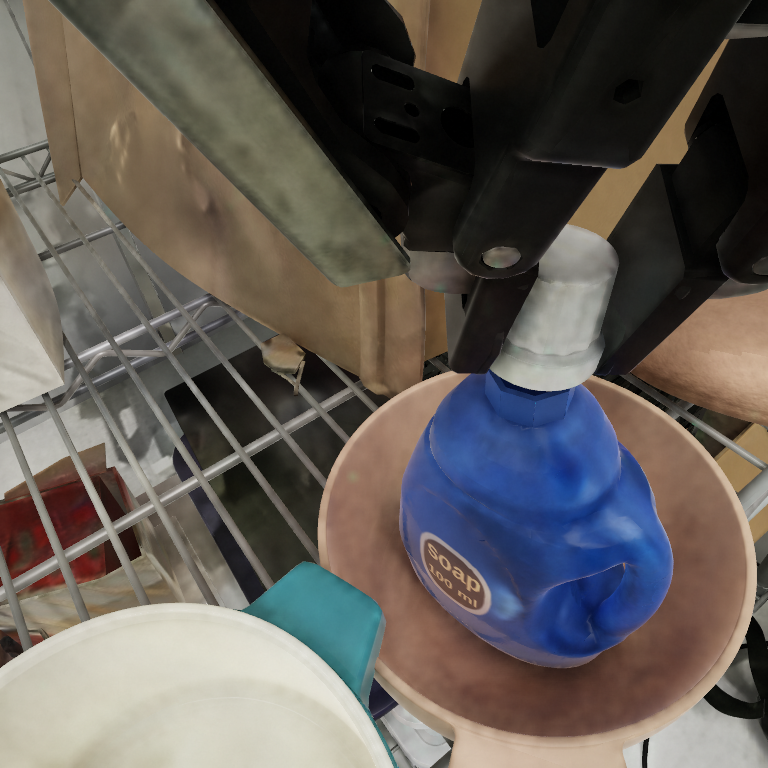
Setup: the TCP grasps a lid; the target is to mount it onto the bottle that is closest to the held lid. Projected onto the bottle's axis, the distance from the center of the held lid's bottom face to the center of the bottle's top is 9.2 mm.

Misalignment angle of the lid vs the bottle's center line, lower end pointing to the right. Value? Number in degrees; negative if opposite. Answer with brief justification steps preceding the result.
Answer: Lower end at (537, 348)
20 mm back along its center line: (558, 265)
If it were straight, that would be at (548, 267)
The difference has a component of 9.9 px to the right
At about 5.75 px/mm, that's 9.9 / 5.75 = 1.7 mm
Its top leans asin(1.7 / 20) = 5° that way, so its lower end points to the left
=> -5
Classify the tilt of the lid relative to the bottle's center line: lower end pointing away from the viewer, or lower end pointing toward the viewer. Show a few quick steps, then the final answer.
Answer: If it were straight, the lid would be seen about 47° from end-on
It's seen about 50° from end-on
Its top leans 50 - 47 = 3° away from the viewer, so its lower end points toward the viewer
=> Toward
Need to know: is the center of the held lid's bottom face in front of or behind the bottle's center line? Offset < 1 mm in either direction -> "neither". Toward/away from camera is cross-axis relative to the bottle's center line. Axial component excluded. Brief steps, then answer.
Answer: Lower end at (537, 348), bottle at (532, 367)
Gap along the axis ≈ 9.2 mm
Pushed straight on, it lands at (532, 380)
Its miss has a component of 12.7 px toward the viewer
Scale that way ≈ 3.32 px/mm
Offset = 12.7 / 3.32 = 3.8 mm
=> In front
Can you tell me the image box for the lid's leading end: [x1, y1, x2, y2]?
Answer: [476, 310, 598, 392]
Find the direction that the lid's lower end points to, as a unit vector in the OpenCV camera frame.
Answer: [-0.02, 0.71, 0.71]
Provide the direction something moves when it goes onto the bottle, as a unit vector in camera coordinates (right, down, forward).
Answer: [0.08, 0.68, 0.72]
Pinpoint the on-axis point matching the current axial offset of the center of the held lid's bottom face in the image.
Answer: (536, 336)
